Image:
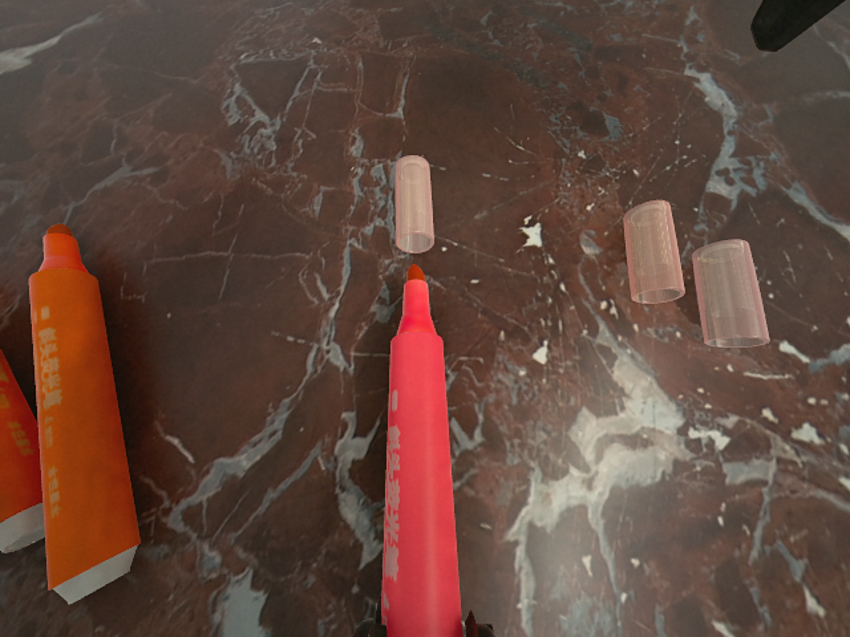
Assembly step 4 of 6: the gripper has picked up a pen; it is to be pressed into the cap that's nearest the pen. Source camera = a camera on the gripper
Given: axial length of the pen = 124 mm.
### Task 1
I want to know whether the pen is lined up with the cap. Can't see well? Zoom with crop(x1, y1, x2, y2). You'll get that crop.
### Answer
crop(300, 150, 520, 370)
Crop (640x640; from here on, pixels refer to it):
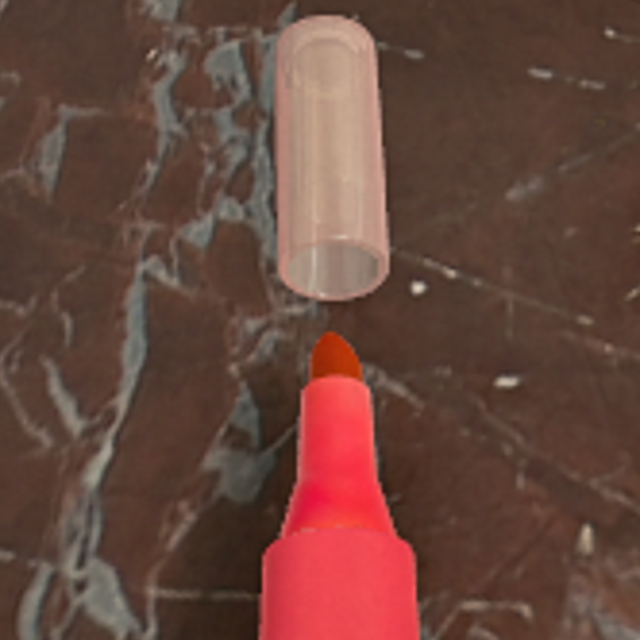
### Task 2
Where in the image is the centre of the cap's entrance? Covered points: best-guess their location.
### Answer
x=333, y=271
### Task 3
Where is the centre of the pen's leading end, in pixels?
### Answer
x=335, y=344
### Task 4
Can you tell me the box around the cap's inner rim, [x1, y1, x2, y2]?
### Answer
[290, 245, 376, 294]
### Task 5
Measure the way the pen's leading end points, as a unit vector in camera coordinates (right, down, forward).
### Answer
[-0.03, -0.88, 0.46]
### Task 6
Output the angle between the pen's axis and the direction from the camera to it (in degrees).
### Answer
52 degrees
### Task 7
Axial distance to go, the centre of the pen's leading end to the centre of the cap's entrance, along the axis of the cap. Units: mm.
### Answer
15 mm
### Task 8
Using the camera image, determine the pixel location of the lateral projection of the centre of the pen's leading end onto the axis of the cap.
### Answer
x=337, y=376
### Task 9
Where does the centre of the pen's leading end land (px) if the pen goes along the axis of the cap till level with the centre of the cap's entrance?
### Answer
x=330, y=232
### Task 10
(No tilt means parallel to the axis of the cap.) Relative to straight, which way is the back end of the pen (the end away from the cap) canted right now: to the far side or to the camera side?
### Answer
Camera side
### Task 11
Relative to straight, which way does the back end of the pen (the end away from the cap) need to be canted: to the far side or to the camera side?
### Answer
Far side
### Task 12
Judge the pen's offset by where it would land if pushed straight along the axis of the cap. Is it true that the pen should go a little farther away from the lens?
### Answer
Yes
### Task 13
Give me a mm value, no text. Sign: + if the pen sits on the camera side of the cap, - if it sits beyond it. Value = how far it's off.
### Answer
8
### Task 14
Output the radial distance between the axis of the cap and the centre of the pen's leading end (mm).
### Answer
8 mm
